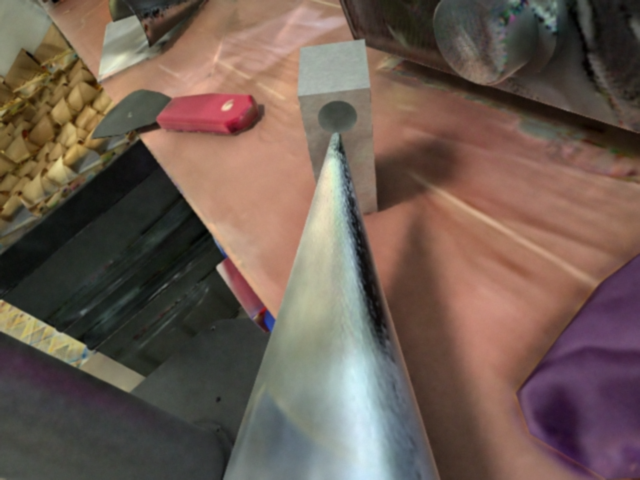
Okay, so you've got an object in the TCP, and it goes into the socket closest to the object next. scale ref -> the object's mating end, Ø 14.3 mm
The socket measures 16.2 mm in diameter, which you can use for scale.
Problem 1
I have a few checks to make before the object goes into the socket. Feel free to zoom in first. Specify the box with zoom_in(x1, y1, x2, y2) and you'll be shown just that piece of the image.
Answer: zoom_in(230, 50, 410, 230)
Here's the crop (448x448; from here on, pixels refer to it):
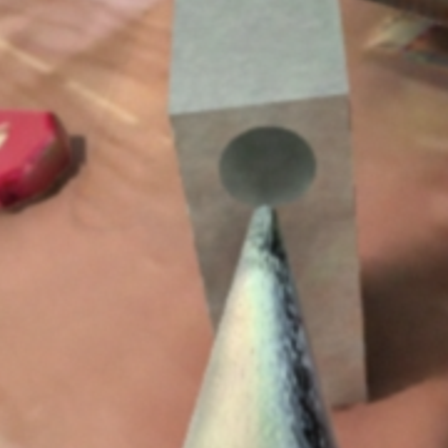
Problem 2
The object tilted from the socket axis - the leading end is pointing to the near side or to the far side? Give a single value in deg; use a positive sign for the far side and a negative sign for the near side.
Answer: -12
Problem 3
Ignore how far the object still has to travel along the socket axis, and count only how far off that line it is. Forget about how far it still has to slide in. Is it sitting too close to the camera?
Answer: No
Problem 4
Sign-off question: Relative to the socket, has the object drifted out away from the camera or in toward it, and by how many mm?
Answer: Out away from the camera, 5 mm
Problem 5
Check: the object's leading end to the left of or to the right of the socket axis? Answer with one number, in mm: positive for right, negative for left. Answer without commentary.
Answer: -1
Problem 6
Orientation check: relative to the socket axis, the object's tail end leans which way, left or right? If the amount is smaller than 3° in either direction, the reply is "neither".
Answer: neither
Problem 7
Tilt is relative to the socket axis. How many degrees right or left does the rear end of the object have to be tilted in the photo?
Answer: 2° right.
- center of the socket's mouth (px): (267, 168)
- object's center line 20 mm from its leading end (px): (264, 303)
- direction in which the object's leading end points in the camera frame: [0.03, -0.89, 0.45]
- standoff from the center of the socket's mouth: 3 mm
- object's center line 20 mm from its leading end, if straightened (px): (268, 285)
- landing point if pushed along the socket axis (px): (265, 194)
